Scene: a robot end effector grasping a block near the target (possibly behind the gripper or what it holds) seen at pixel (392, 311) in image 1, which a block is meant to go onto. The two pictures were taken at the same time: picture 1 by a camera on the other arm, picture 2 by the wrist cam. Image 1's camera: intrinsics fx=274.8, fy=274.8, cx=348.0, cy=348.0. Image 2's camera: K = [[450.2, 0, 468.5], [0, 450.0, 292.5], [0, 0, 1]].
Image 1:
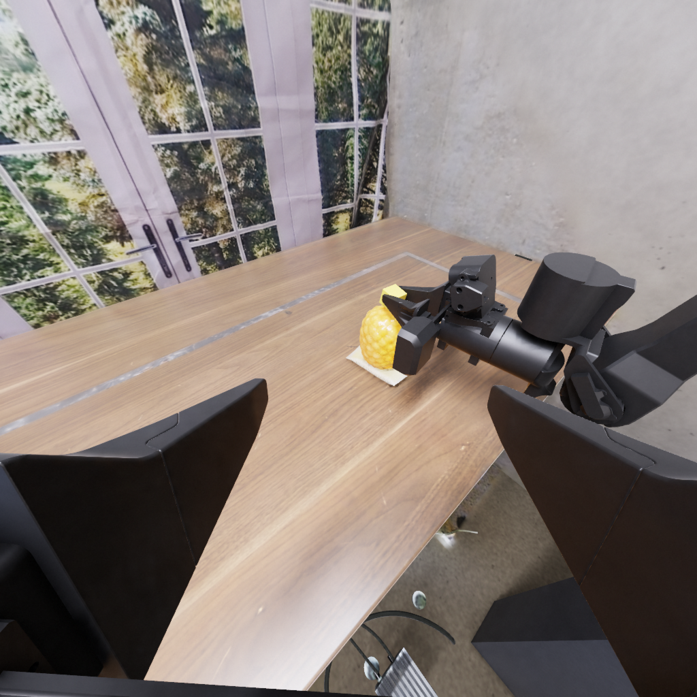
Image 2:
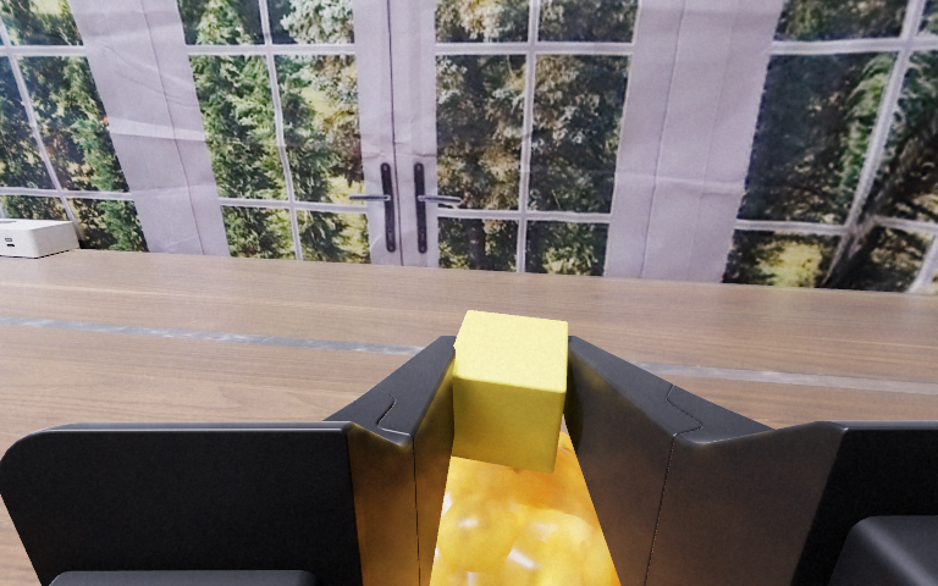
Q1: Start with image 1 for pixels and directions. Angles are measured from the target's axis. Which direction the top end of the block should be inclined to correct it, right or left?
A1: It should be inclined to the left.
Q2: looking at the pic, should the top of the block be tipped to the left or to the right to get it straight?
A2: left
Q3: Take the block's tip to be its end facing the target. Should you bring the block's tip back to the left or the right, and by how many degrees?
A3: The right, 9°
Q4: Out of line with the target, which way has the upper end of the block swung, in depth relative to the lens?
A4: Toward the lens
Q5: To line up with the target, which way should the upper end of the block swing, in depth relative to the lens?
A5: Away from the lens
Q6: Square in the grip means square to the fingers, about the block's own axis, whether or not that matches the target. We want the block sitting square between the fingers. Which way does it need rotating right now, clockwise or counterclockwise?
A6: It needs rotating counterclockwise, by 12°.
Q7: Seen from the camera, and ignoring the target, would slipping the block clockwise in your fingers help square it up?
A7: No
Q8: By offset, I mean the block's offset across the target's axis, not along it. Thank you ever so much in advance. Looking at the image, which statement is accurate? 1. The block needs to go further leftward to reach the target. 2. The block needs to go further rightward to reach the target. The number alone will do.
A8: 2
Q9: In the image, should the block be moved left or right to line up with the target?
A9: Right
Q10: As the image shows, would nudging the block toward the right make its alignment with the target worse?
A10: No
